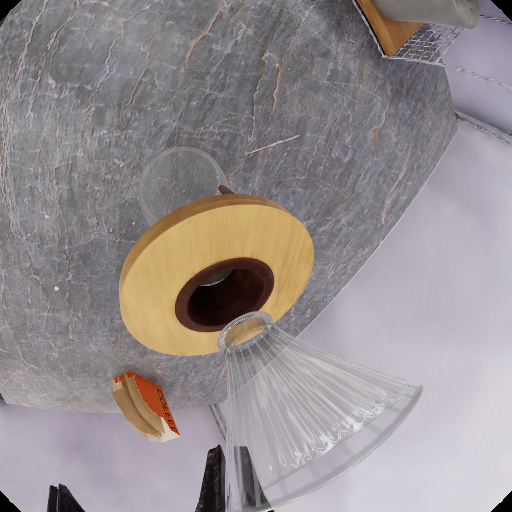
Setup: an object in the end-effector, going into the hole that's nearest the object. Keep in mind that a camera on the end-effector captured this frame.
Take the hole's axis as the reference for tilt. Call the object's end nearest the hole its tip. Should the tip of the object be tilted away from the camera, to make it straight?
No

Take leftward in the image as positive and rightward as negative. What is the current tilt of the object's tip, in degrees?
3.0°

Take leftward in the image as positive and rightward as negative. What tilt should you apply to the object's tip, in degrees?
-3.0°

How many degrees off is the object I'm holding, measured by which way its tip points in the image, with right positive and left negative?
-3.0°

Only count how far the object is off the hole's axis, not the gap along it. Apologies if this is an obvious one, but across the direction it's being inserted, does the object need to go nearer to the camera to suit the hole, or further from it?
nearer

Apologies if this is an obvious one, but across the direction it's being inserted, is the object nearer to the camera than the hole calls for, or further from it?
further
